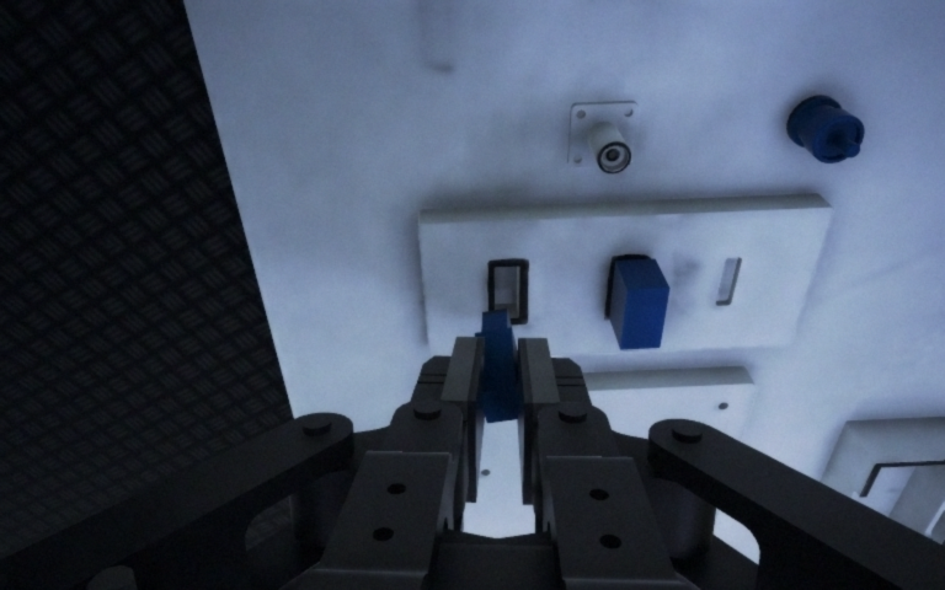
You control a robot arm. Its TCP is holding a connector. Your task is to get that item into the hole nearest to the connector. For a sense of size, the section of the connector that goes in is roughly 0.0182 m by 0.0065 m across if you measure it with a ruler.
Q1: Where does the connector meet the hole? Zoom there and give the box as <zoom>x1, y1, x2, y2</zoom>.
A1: <zoom>400, 190, 660, 450</zoom>
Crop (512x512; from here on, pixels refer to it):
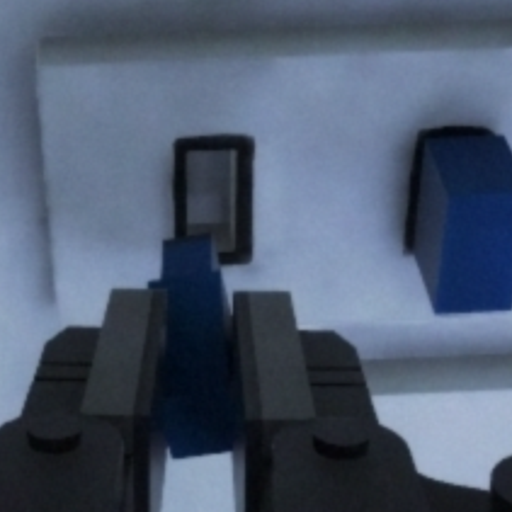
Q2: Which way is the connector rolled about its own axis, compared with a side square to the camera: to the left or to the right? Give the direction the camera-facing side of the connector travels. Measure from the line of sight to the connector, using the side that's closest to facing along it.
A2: left
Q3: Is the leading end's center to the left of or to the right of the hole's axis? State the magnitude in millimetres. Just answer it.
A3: left, 3 mm
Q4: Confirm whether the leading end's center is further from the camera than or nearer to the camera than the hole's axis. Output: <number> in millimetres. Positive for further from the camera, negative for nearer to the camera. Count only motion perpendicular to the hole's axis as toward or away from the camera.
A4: -3
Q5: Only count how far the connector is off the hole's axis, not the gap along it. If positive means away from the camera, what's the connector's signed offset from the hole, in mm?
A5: -3 mm
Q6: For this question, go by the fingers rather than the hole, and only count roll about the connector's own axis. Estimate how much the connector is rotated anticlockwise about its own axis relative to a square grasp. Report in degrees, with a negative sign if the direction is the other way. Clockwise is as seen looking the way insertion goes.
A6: +11.7
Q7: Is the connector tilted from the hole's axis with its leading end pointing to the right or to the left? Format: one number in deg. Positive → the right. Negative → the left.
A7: +4.2
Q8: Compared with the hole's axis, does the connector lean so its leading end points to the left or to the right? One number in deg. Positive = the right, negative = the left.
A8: +4.2
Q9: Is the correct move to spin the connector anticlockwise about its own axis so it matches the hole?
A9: no
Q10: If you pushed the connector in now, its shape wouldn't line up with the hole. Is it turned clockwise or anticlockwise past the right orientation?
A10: It's turned anticlockwise past it.
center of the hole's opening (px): [211, 204]
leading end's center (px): [201, 290]
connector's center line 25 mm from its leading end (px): [200, 421]
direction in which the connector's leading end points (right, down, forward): [0.04, -0.56, 0.83]
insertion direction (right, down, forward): [-0.03, -0.57, 0.82]
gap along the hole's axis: 24 mm
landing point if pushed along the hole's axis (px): [189, 189]
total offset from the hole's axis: 4 mm
